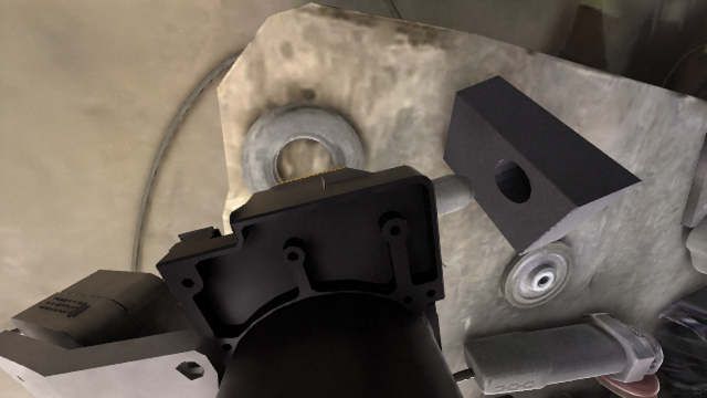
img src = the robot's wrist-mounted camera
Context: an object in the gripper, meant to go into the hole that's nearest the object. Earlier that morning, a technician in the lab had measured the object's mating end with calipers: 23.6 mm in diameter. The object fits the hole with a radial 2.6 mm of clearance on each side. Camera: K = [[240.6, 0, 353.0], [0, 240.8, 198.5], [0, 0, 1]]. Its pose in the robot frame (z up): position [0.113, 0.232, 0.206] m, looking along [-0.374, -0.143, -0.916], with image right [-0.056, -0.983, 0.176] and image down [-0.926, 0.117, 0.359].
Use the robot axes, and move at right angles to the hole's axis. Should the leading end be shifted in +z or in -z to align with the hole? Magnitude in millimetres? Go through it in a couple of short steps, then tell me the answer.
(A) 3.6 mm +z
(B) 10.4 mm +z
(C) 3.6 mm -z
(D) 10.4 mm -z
Move down in the image ≈ 7.2 mm, along [-0.81, -0.24, 0.54]
Move away from the camera ≈ -7.7 mm, along [-0.52, -0.15, -0.84]
z: 7.2 × 0.54 + -7.7 × -0.84 = 10.4 mm
Final answer: B

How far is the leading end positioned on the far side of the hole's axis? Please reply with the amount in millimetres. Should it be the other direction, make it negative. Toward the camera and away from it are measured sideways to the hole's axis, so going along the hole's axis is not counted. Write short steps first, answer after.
Leading end at [464, 188], hole at [511, 181]
Gap along the axis ≈ 24.2 mm
Pushed straight in, it lands at [498, 174]
Its miss has a component of 7.7 px away from the camera
Scale that way ≈ 1.0 px/mm
Offset = 7.7 / 1.0 = 7.7 mm
Final answer: 7.7

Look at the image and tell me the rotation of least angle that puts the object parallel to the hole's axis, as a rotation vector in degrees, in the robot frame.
[-4, -1, 7]

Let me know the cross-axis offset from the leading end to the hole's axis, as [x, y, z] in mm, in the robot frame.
[-1.8, -0.5, 10.4]

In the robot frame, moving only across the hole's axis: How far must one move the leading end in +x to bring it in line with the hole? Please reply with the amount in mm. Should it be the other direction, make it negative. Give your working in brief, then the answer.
Move down in the image ≈ 7.2 mm, along [-0.81, -0.24, 0.54]
Move away from the camera ≈ -7.7 mm, along [-0.52, -0.15, -0.84]
x: 7.2 × -0.81 + -7.7 × -0.52 = -1.8 mm
Final answer: -1.8

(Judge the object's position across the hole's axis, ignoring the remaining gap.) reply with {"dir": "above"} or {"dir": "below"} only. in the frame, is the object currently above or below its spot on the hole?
{"dir": "above"}

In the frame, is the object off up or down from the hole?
up

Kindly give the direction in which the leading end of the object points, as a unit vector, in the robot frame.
[0.16, -0.98, -0.08]

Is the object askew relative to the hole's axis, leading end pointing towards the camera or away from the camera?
away

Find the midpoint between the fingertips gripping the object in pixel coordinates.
[329, 219]

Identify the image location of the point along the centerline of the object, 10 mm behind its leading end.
[451, 192]

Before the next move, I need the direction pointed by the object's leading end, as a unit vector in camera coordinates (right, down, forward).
[0.95, -0.29, 0.15]

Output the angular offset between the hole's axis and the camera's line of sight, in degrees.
56 degrees

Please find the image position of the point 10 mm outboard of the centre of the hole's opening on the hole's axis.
[496, 187]
